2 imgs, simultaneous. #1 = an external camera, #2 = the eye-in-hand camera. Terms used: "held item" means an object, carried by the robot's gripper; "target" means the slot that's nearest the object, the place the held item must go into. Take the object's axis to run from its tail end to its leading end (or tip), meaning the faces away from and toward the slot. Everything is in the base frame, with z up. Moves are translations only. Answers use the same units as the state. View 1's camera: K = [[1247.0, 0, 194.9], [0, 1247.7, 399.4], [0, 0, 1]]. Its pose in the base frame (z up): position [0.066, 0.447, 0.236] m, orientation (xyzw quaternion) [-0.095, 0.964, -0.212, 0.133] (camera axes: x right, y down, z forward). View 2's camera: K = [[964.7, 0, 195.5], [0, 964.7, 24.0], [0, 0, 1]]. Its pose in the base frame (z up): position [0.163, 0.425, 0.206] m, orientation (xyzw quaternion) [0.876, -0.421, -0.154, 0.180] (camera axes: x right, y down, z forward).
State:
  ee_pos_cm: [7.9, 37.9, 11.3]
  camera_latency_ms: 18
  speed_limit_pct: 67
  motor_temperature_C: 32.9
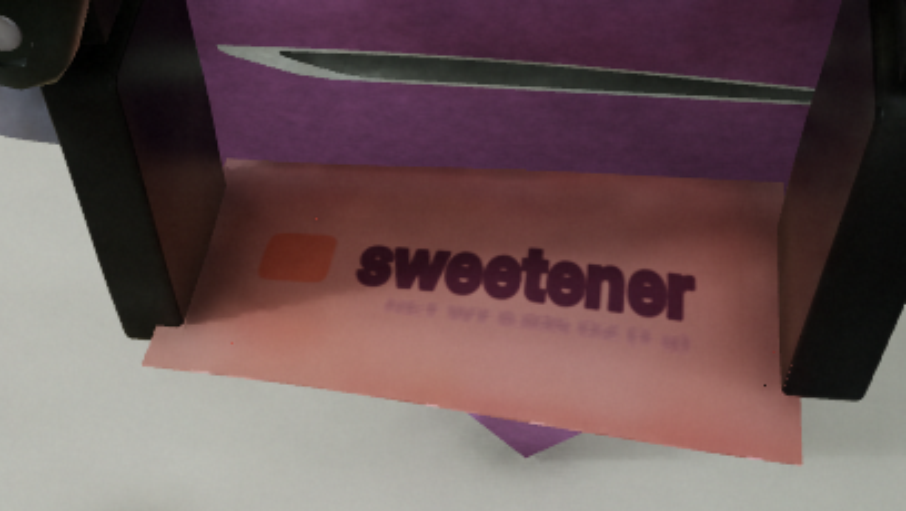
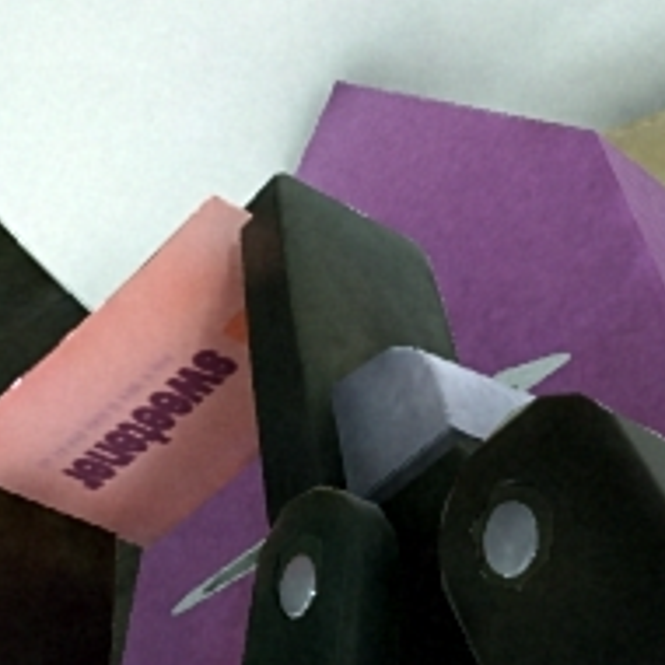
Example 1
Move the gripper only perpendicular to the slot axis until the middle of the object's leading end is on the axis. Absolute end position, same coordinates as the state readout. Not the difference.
[7.5, 37.9, 11.1]
